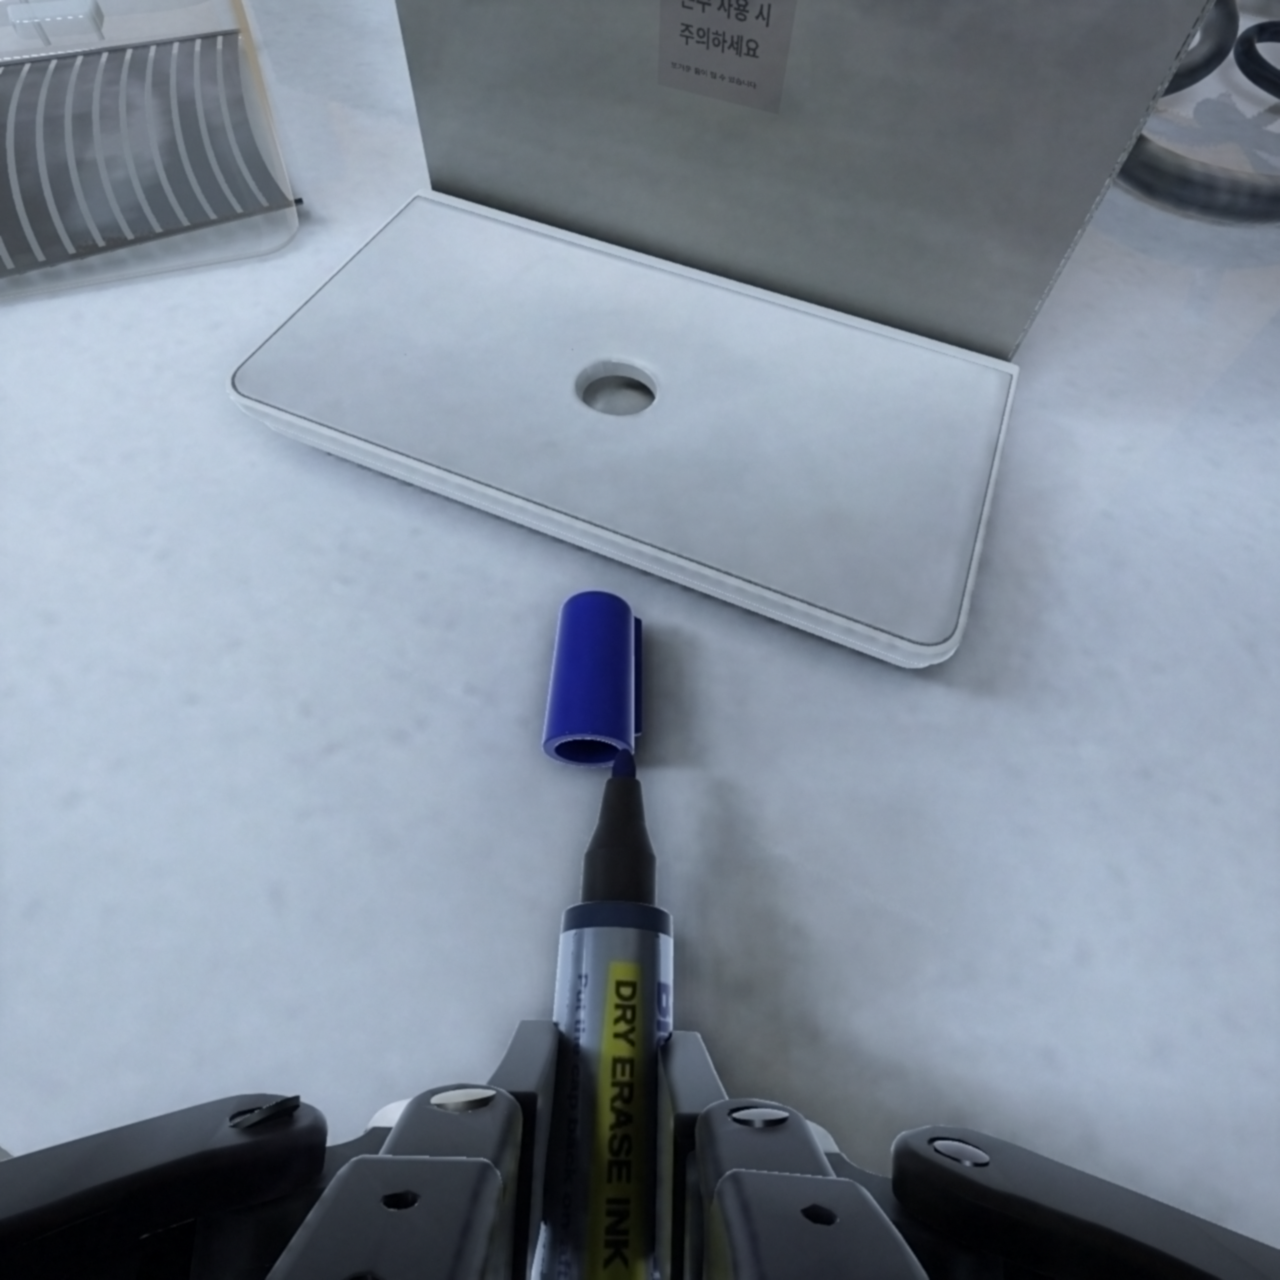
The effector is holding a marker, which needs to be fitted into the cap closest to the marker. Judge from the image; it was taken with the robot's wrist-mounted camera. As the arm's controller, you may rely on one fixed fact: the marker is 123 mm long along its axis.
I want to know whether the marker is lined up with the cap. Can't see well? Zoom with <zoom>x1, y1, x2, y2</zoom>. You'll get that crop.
<zoom>510, 630, 750, 870</zoom>
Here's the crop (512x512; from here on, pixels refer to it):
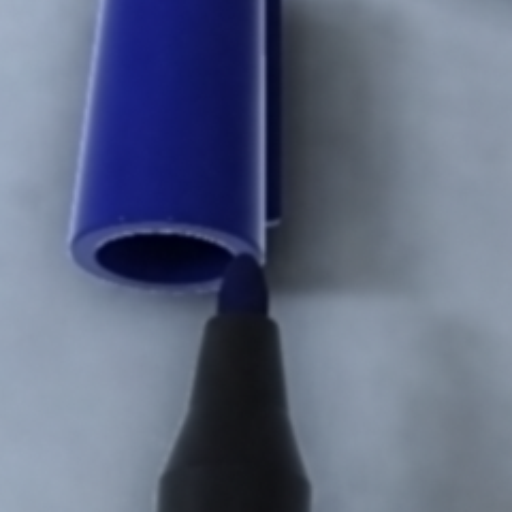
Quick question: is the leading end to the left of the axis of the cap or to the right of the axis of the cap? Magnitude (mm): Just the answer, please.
7 mm right
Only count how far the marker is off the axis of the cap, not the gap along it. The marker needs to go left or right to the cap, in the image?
Left
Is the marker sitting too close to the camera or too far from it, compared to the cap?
Too close
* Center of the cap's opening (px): (166, 259)
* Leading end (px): (245, 253)
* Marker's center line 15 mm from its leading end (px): (237, 416)
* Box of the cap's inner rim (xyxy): [94, 231, 237, 284]
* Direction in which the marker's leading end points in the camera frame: [0.03, -0.84, 0.54]
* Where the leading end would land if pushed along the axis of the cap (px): (246, 224)
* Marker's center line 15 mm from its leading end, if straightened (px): (238, 419)
